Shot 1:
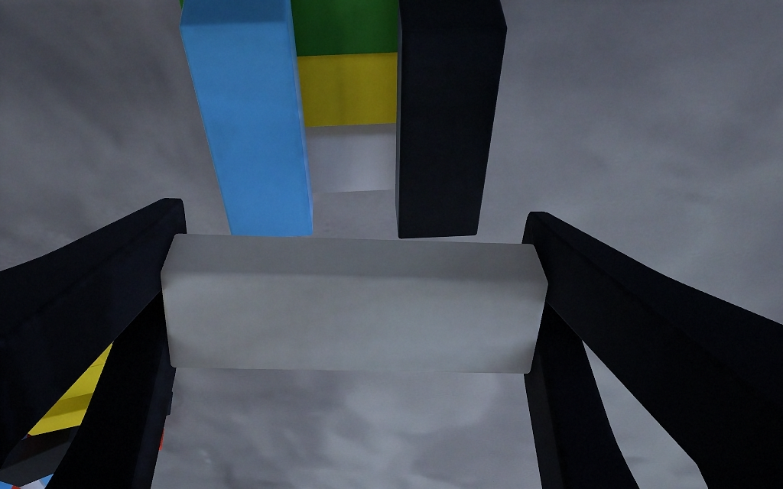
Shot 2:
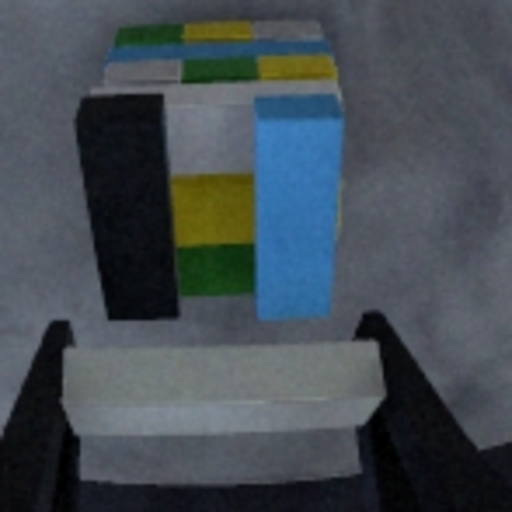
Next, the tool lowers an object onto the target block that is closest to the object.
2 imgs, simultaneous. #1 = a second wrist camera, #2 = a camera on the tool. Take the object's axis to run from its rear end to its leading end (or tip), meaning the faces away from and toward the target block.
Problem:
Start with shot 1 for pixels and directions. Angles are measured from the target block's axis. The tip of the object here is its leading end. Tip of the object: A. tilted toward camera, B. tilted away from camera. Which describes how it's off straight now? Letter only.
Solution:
B
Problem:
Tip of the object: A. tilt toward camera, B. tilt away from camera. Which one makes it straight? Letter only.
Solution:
A
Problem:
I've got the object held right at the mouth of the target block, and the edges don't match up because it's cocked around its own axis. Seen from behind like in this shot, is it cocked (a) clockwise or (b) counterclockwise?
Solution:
a
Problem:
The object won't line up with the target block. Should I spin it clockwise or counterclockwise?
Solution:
Spin it 4° counterclockwise.
